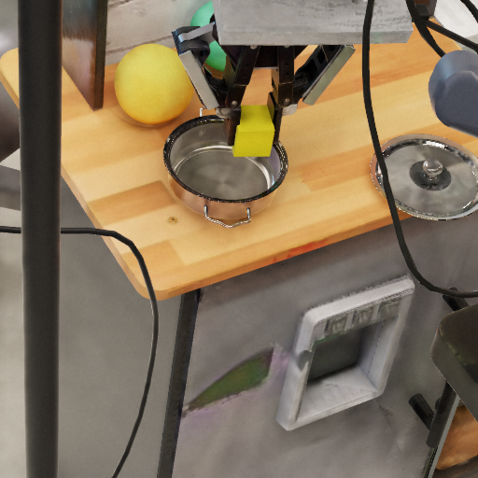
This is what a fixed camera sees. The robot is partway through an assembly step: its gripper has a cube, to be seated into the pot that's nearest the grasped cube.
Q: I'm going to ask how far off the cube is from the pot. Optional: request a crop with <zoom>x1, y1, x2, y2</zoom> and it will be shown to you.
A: <zoom>100, 40, 350, 290</zoom>
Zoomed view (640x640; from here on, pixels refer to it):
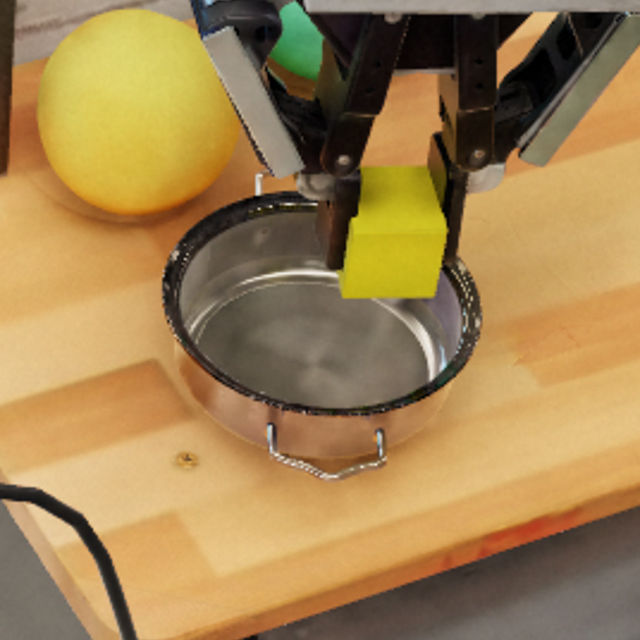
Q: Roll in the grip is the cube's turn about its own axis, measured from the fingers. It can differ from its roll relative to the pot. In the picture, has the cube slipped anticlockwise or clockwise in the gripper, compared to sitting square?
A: clockwise
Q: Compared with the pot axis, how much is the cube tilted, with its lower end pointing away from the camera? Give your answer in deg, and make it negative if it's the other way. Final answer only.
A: 0.8
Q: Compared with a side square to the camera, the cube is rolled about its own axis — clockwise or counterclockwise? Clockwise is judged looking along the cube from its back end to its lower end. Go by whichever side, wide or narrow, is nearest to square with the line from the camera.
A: counterclockwise
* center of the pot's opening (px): [322, 299]
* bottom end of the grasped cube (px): [381, 265]
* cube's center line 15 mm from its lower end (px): [388, 231]
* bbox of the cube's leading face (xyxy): [328, 232, 435, 300]
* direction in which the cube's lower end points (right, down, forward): [-0.12, 0.67, 0.73]
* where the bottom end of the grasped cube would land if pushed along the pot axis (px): [374, 309]
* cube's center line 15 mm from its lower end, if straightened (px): [387, 230]
